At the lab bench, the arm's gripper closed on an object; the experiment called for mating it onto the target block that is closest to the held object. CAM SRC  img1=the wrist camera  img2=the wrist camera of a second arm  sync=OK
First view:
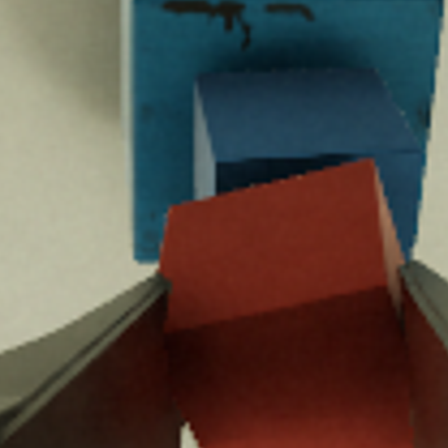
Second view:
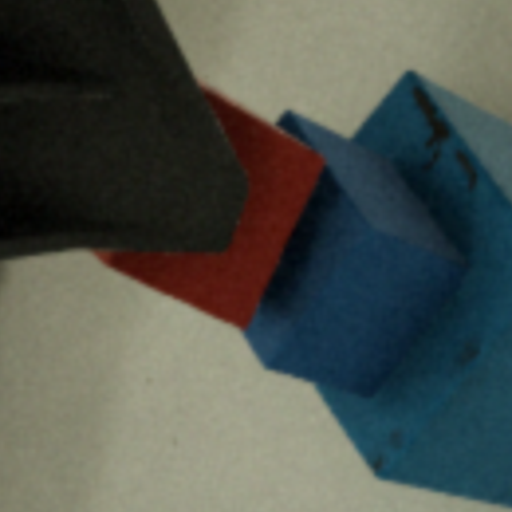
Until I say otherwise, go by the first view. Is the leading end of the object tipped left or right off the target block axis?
Right
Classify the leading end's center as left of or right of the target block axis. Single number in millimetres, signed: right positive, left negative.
-3.3
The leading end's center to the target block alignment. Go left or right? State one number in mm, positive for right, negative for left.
3.3
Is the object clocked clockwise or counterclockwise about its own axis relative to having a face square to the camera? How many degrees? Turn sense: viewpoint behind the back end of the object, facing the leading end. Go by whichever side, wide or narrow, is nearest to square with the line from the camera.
16.4 deg counterclockwise
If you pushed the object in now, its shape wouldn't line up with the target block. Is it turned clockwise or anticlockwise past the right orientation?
It's turned anticlockwise past it.
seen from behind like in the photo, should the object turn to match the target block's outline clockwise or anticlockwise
clockwise
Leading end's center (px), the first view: [299, 266]
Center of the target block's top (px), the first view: [316, 244]
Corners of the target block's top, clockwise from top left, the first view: [213, 159], [425, 148], [408, 317], [213, 332]
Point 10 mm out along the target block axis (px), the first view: [330, 283]
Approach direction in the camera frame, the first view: [-0.20, -0.35, 0.91]
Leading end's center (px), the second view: [242, 214]
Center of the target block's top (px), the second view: [272, 236]
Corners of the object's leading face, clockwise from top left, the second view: [241, 103], [328, 159], [247, 333], [163, 266]
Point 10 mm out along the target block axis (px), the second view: [232, 219]
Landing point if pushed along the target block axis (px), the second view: [262, 222]
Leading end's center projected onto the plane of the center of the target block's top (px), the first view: [293, 246]
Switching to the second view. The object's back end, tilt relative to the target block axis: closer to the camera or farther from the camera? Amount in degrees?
9.3 deg farther
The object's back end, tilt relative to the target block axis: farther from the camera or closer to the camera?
Farther
